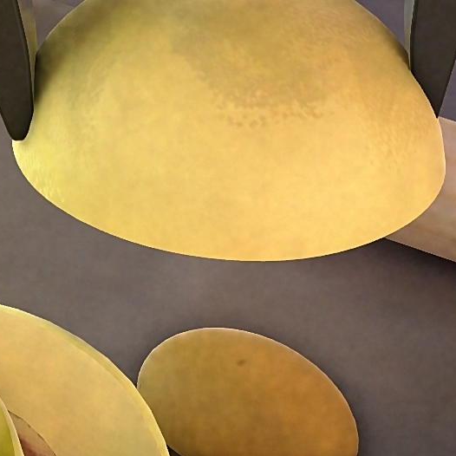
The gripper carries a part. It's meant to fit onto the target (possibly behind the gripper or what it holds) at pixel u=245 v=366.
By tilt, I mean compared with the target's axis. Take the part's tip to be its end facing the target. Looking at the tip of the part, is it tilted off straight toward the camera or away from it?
Toward
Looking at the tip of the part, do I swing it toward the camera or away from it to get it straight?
Away
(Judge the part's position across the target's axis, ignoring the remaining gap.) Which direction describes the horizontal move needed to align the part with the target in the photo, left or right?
Right
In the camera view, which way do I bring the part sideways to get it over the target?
To the right
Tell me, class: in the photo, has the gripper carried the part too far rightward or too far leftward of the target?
It has carried it too far leftward.
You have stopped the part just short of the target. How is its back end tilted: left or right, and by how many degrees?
Left, 2°
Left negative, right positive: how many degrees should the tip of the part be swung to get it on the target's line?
-2°
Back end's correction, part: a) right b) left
a
